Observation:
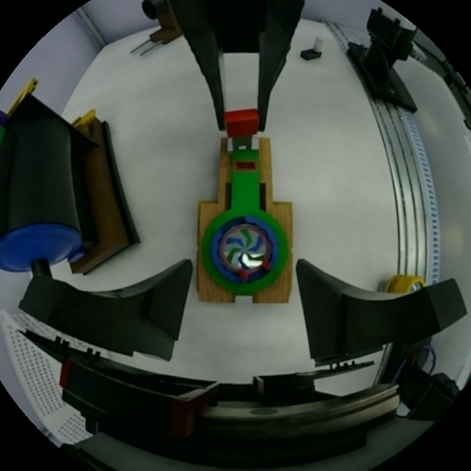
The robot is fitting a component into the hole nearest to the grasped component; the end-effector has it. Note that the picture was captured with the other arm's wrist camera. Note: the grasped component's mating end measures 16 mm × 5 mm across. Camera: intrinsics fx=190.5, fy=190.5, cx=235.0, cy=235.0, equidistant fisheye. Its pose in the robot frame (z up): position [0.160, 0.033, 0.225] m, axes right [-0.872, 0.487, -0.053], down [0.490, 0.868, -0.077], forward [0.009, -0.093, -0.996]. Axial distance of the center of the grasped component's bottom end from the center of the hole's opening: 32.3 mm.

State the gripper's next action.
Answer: Tilt the component's top 3° away from the camera, pivoting on its leading end. Twist it 9° clockwise, as seen from its top. Shift the component 0.28 cm right. Then slide it straight in.
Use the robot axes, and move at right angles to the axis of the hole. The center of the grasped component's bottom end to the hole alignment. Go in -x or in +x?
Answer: -x
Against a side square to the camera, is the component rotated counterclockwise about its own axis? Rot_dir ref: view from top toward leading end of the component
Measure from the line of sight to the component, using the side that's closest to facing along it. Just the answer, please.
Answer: yes
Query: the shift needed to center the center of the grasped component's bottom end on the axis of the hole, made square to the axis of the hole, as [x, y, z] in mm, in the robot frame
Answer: [-2.4, 1.4, 0.0]
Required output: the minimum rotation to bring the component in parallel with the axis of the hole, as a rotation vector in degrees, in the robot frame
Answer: [2, -1, 0]
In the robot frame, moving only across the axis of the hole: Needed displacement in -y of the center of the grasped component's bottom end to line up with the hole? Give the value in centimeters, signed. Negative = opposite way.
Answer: -0.14
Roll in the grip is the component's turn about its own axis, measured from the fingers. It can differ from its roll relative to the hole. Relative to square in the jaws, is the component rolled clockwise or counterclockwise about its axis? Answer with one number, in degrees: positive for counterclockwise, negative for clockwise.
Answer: 10
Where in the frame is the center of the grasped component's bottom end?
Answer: (242, 150)
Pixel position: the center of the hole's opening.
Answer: (245, 165)
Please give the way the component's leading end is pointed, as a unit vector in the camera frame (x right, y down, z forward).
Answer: [0.05, 0.03, 1.00]
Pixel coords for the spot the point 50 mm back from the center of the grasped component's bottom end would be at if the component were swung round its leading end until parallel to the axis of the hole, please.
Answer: (240, 114)
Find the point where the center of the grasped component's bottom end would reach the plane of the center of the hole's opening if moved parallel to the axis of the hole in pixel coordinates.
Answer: (242, 165)
